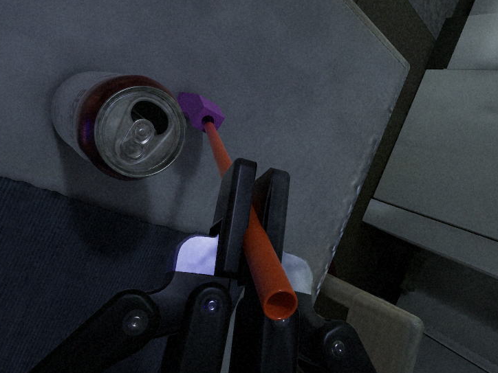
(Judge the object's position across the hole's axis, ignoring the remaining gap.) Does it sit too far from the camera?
Yes.

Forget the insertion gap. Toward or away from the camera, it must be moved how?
Toward the camera

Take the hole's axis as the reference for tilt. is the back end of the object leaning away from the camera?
no
